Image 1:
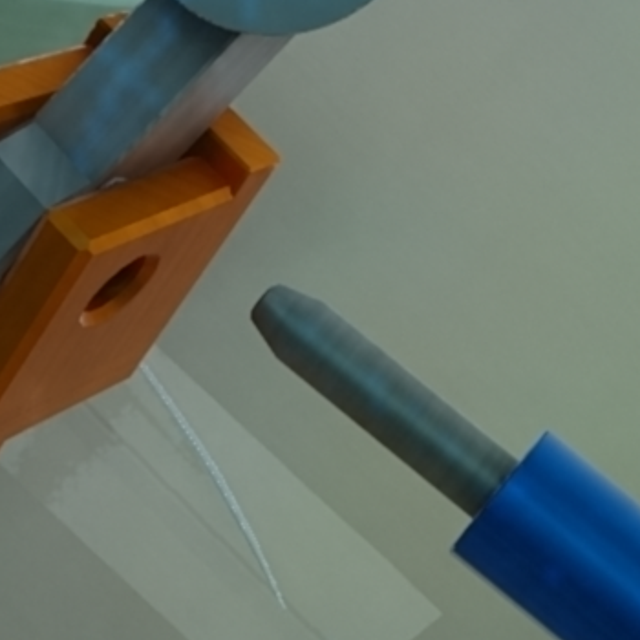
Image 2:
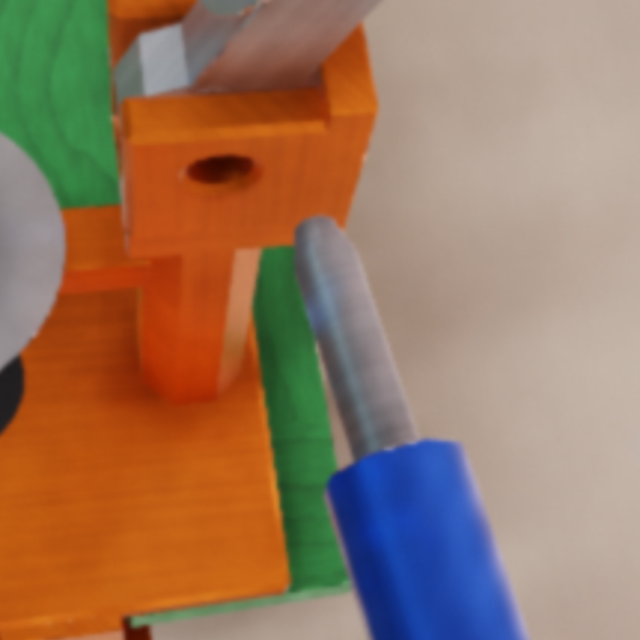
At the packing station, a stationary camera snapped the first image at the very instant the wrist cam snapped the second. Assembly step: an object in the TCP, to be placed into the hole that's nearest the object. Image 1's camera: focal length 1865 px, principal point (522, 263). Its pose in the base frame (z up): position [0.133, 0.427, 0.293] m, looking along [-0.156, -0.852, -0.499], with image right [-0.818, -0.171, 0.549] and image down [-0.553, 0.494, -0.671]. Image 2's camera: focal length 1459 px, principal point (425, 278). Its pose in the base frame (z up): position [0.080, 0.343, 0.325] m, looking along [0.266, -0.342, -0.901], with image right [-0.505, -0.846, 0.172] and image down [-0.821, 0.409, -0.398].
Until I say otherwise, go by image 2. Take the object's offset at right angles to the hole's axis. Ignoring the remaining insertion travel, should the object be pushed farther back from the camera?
Yes.
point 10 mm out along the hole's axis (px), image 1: (205, 378)
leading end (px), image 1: (262, 299)
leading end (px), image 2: (313, 223)
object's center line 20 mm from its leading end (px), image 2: (376, 420)
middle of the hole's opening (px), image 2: (220, 174)
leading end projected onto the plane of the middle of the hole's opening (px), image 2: (300, 149)
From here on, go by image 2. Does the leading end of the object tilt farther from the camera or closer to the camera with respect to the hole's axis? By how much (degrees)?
2° farther
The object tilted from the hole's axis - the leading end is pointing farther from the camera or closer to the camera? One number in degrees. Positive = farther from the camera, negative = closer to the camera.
2
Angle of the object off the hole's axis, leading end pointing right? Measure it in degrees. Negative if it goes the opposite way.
-7
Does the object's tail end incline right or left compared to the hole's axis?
right
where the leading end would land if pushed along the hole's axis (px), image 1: (197, 232)
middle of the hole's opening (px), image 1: (119, 288)
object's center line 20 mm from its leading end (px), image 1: (454, 455)
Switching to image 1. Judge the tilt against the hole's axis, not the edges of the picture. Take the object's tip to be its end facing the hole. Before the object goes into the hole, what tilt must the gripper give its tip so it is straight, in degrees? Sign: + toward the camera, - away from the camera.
-4°
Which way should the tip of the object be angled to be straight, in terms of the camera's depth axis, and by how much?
Away from the camera, 4°
